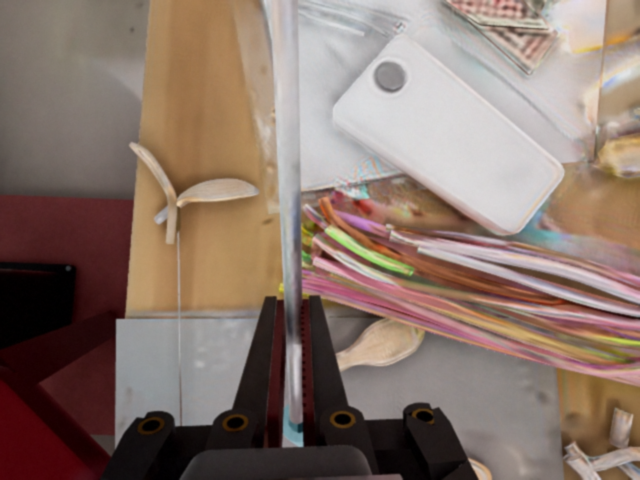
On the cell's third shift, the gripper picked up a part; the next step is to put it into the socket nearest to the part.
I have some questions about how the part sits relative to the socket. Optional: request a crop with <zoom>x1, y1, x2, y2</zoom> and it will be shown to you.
<zoom>250, 360, 350, 460</zoom>
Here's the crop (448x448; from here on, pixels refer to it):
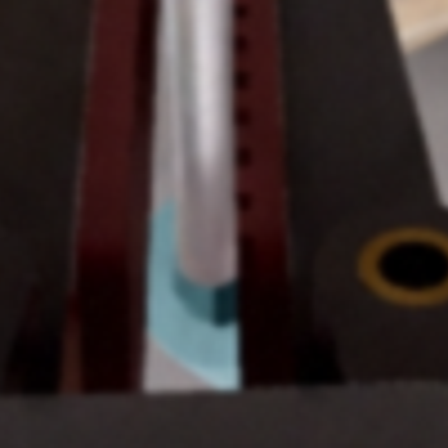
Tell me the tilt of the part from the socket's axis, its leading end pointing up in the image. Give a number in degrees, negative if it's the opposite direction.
-22
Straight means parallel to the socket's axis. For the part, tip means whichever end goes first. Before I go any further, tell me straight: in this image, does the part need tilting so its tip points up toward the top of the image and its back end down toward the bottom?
Yes
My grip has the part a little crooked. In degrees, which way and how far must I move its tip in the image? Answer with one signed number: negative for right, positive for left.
-8°
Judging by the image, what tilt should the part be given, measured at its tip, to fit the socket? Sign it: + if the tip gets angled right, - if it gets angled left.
8°
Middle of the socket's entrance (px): [223, 271]
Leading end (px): [210, 258]
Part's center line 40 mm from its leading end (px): [203, 24]
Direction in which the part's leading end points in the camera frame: [-0.01, 0.78, 0.63]
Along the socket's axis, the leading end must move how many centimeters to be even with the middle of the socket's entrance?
Hard to tell from nearly end-on: probably 0.00 to 1.70 cm. A side view would settle it.
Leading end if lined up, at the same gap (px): [208, 257]
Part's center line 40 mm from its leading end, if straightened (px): [132, 182]
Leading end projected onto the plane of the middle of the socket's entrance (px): [225, 273]
